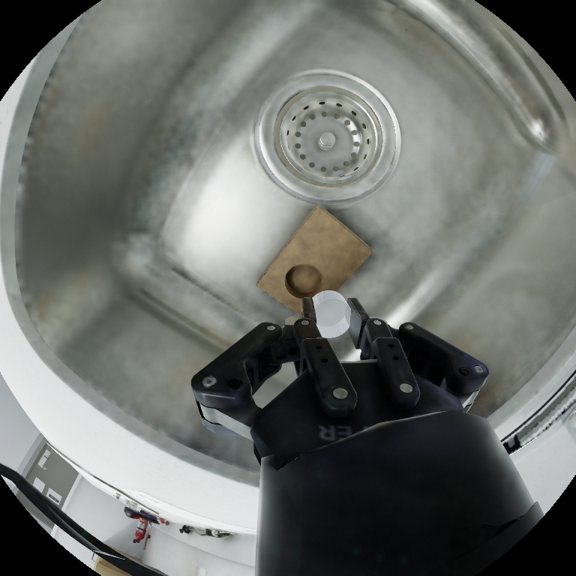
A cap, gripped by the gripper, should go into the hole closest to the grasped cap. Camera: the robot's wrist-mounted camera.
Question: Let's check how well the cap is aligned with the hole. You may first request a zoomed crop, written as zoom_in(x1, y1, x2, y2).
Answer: zoom_in(260, 210, 410, 360)
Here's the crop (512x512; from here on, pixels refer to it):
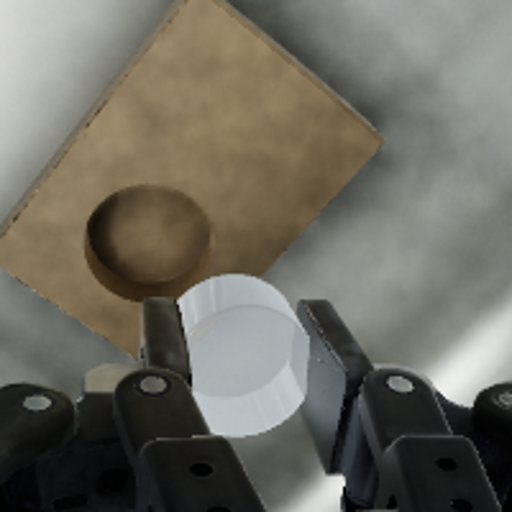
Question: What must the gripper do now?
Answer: Swing the cap's back end 5° left and 7° to the far side, pivoting on its leading end. Shift the cap 0.0168 m left and 0.0137 m to the near side. Then slide it straight in.
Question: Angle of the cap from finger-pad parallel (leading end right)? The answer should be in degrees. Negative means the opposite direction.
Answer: 0
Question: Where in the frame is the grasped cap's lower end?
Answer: x=230, y=338
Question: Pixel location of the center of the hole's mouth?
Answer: x=148, y=245
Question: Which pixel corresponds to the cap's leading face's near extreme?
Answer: x=225, y=274
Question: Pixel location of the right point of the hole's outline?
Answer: x=214, y=240
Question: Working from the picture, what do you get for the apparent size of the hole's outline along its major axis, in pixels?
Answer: 131 px
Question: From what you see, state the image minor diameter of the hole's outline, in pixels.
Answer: 119 px
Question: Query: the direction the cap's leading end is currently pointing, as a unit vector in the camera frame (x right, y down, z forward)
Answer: [0.00, -0.32, 0.95]
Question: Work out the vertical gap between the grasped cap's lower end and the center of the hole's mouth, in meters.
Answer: 0.0219 m
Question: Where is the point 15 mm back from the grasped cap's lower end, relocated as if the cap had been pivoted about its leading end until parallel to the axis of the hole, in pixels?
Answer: x=235, y=376
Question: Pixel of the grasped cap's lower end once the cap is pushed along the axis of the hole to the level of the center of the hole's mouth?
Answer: x=222, y=291
